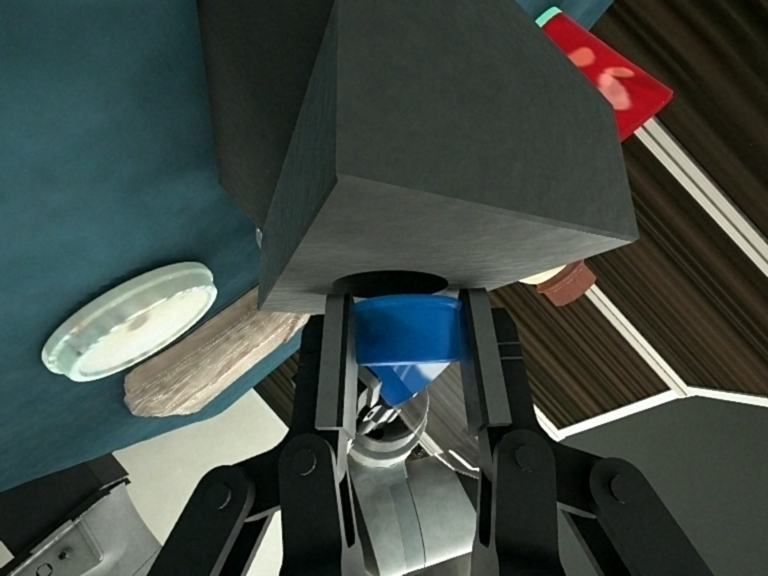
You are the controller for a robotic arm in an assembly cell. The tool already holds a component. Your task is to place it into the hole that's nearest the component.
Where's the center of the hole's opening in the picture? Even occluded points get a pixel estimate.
(389, 286)
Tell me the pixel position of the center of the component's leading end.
(406, 303)
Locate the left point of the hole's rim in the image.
(331, 288)
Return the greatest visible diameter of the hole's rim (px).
117
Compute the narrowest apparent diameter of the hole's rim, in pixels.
29
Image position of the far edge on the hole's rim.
(391, 299)
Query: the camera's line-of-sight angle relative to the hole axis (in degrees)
76
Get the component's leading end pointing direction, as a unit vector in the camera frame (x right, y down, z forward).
[-0.02, -0.97, 0.24]
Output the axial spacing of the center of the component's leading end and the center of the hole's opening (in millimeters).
4.8
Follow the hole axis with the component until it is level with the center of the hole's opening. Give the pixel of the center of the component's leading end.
(405, 288)
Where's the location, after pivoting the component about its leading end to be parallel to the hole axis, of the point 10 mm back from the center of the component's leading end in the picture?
(407, 337)
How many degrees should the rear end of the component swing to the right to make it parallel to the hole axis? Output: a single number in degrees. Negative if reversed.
0
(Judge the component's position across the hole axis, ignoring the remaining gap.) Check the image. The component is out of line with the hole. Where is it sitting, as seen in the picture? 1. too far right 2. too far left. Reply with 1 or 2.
1
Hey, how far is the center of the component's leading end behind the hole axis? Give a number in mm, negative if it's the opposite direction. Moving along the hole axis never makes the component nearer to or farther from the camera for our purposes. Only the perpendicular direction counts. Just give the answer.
+2.1
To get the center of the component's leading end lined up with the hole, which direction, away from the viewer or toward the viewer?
toward
